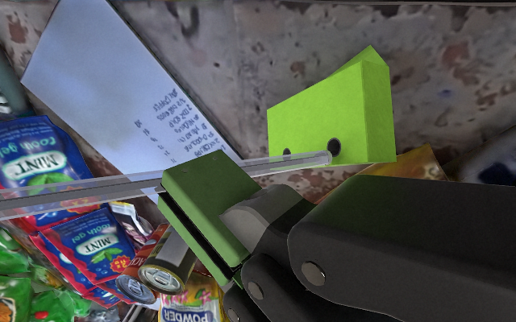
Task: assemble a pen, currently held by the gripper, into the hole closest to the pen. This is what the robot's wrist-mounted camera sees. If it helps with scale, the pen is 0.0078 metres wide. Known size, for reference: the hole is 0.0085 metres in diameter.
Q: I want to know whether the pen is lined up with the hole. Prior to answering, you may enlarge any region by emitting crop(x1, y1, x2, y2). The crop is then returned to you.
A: crop(260, 100, 360, 200)
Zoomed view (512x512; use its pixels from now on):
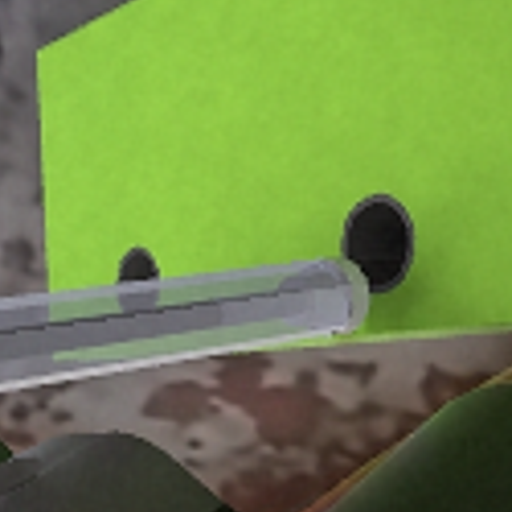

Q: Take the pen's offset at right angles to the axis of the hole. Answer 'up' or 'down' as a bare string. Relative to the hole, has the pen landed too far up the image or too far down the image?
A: down

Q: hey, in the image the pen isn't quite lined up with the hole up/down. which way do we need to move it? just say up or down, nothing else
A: up

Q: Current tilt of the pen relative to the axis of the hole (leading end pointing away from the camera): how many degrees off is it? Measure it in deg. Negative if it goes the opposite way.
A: 5.6

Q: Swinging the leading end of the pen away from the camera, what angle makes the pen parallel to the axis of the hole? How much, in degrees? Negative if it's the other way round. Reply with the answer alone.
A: -5.6

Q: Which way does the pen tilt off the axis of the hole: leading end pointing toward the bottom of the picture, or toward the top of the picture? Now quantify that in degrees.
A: up, 5.3°

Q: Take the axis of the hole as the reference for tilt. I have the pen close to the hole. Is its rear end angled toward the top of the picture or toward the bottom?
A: Bottom

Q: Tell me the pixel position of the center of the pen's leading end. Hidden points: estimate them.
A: (343,294)

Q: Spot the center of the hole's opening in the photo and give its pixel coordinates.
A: (376,243)

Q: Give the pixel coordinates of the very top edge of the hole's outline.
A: (377,201)

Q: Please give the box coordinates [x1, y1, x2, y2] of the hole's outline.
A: [346, 201, 408, 285]

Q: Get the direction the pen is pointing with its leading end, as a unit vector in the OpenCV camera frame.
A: [0.83, -0.11, 0.55]

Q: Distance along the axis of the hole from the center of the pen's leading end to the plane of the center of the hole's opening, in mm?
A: 4.9 mm

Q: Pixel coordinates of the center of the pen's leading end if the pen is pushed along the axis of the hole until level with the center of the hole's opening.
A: (379,294)
